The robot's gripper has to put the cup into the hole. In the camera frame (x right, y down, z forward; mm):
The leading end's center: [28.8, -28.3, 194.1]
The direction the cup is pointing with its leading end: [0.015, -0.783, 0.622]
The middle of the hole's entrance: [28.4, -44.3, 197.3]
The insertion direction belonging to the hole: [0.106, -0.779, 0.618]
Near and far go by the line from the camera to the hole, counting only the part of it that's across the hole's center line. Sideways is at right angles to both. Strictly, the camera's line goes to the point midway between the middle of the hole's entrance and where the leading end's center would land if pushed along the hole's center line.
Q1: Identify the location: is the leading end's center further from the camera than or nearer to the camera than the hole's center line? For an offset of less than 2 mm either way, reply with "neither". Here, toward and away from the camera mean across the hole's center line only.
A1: Further

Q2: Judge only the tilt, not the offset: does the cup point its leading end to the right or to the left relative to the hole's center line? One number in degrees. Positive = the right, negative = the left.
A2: -5

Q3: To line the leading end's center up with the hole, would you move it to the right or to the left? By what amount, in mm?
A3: Left, 1.2 mm
